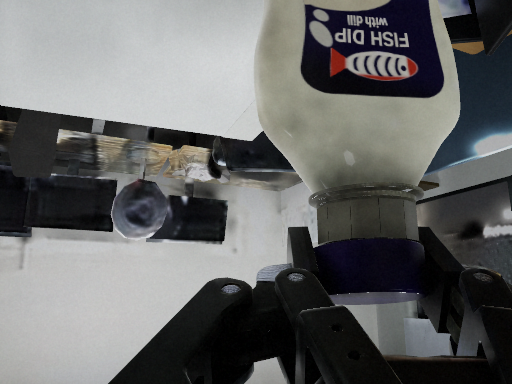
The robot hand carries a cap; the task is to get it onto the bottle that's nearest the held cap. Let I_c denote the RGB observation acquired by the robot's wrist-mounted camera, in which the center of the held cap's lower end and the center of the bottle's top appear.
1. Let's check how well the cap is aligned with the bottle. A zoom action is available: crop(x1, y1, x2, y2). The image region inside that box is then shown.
crop(250, 174, 460, 384)
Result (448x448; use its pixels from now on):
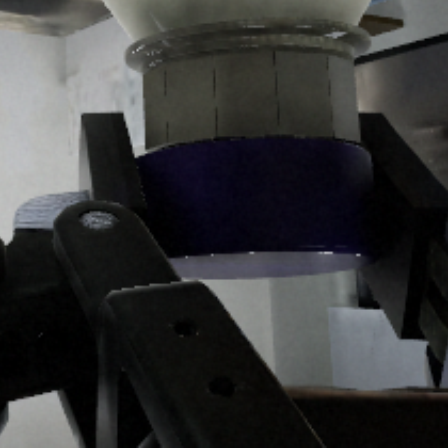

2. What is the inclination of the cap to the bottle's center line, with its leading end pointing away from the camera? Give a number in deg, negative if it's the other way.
6

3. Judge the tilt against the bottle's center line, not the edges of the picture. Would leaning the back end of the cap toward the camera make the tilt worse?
Yes

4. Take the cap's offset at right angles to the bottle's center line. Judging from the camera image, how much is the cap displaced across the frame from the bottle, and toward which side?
1.8 mm toward the left

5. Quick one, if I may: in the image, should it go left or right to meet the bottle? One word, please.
right

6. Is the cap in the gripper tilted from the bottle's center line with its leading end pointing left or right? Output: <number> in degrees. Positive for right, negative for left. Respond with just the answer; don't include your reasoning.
-1

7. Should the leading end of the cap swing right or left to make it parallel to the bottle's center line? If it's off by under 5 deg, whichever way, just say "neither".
neither

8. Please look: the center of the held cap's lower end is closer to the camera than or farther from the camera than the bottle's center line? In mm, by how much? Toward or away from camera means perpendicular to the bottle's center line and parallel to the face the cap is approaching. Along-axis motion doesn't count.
Hard to tell from this view: somewhere between 5.0 mm closer and 8.0 mm farther. I'd look again from closer, or from another side.
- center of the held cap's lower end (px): x=240, y=164
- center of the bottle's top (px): x=251, y=150
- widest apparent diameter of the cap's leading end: 252 px
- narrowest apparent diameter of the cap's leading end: 52 px
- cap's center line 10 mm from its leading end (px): x=245, y=224
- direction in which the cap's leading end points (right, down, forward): [0.00, -0.94, 0.34]
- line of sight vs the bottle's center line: 83 deg
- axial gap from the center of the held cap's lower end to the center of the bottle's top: 2.3 mm
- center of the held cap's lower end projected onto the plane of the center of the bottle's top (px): x=240, y=150
